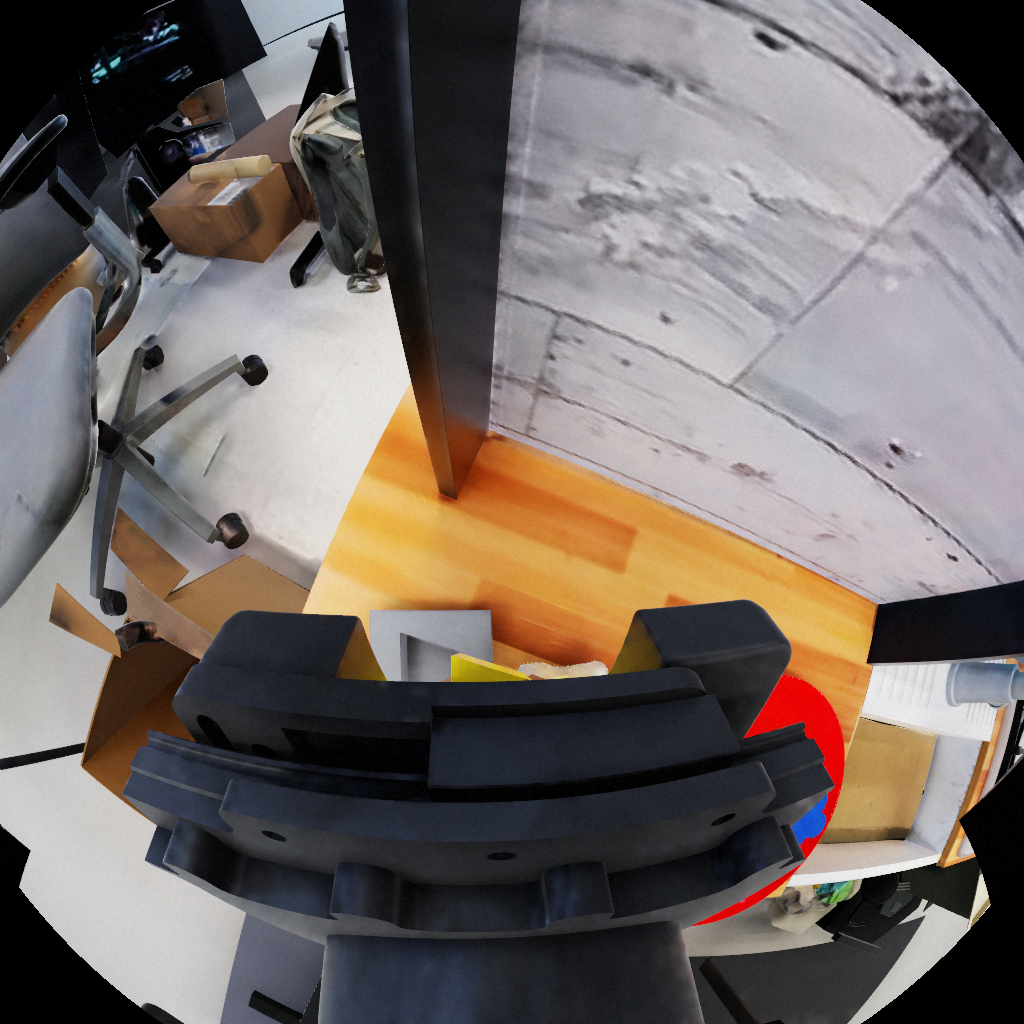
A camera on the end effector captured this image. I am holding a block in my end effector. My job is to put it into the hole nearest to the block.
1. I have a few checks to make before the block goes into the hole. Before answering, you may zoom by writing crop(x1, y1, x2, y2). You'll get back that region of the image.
crop(340, 550, 640, 850)
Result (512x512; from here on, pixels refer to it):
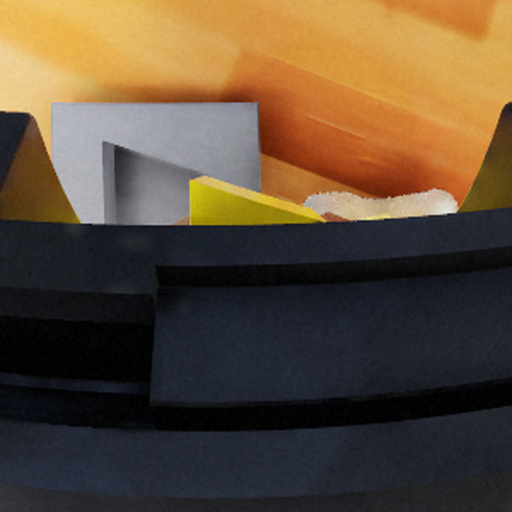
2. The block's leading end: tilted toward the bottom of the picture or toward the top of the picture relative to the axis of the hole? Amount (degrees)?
5 deg down
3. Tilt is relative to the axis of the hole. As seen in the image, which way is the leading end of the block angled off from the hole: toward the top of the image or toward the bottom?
bottom
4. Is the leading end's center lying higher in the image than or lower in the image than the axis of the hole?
Lower
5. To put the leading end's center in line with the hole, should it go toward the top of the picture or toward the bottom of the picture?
Up
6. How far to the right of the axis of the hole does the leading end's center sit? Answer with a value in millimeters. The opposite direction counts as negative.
28.9
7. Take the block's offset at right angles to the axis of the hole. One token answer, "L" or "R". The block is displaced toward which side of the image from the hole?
R
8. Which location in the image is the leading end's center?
(260, 269)
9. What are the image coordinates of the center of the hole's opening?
(157, 229)
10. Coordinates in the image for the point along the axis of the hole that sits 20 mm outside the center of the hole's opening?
(148, 242)
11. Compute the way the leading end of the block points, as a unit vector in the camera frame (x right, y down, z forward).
[-0.05, 0.30, 0.95]
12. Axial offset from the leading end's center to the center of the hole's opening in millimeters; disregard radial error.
Can't tell exactly from nearly end-on: about 21 to 43 mm. A look from the side would help.
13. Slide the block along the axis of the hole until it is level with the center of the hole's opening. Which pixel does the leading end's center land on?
(259, 247)
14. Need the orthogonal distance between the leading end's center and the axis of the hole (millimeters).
29.2
